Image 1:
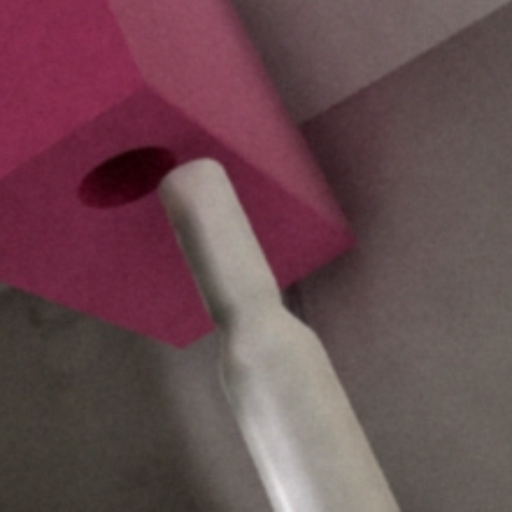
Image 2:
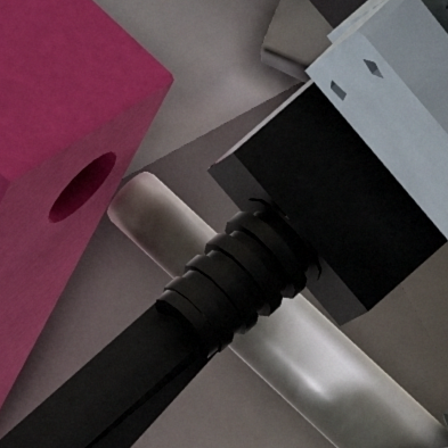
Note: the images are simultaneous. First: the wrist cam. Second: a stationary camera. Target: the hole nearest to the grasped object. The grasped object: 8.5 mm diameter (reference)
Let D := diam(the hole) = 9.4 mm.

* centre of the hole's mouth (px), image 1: [127, 178]
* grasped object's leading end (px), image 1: [188, 176]
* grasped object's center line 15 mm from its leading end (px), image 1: [255, 326]
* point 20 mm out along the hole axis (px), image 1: [213, 381]
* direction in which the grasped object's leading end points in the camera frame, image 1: [-0.38, -0.76, 0.53]
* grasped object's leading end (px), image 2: [126, 192]
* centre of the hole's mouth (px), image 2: [82, 187]
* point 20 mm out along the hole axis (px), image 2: [226, 323]
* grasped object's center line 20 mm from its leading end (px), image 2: [270, 325]
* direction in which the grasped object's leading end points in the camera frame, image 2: [-0.70, -0.66, 0.27]
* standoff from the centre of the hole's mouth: 2.5 mm
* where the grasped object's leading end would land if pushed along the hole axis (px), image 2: [109, 175]
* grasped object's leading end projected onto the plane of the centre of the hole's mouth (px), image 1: [178, 154]
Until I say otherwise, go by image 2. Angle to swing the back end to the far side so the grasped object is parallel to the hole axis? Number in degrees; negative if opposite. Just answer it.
1
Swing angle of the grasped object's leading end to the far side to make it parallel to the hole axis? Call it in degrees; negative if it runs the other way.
-1
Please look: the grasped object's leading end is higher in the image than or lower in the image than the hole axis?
higher
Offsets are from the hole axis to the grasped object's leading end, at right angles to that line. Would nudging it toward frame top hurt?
Yes
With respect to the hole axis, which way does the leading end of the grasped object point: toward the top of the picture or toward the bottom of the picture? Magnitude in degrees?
0°
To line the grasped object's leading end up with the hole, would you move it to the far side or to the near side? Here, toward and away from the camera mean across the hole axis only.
near side
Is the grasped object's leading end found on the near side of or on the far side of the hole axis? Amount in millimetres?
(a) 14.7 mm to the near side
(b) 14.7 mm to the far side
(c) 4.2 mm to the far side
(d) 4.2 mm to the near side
c
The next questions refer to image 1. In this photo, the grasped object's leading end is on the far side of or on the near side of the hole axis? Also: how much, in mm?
0.2 mm to the near side
